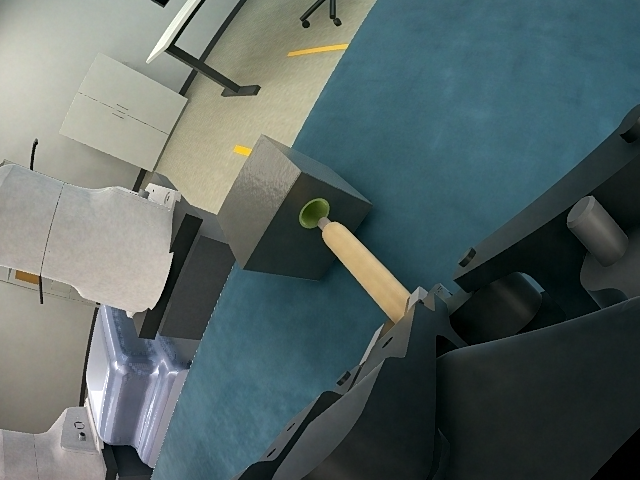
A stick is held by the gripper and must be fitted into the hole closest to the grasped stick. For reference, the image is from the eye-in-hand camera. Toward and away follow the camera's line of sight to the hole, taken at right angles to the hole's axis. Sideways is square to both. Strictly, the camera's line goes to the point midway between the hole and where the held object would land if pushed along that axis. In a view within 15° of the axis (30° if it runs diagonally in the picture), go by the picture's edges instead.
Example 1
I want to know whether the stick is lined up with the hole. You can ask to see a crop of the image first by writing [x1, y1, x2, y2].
[260, 160, 380, 280]
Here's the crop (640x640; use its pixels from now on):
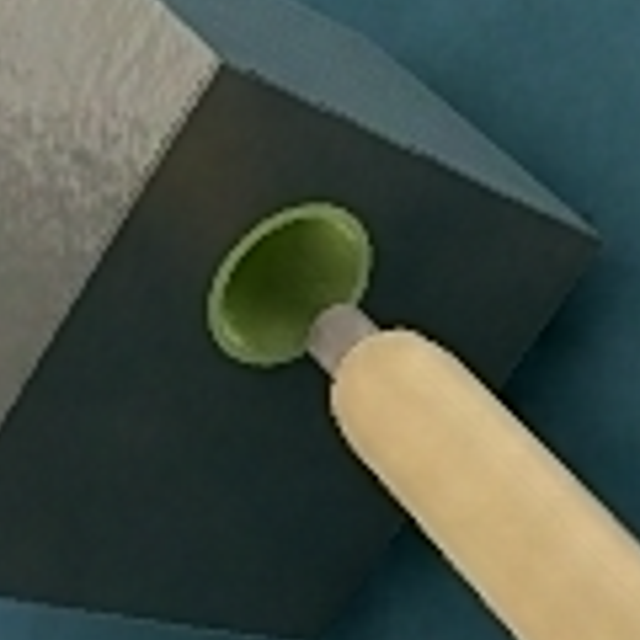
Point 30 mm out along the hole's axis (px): (463, 477)
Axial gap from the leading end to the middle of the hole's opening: 0.46 cm
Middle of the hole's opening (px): (292, 286)
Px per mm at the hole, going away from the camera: 7.3
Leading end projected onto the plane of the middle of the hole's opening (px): (305, 298)

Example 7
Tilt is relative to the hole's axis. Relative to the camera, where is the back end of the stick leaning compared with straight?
Away from the camera
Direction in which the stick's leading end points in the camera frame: [-0.53, -0.61, 0.59]
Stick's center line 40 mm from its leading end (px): (589, 607)

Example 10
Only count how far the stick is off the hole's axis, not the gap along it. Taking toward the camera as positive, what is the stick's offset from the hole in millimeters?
-2.4 mm

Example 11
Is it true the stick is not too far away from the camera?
No
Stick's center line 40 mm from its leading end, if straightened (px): (575, 599)
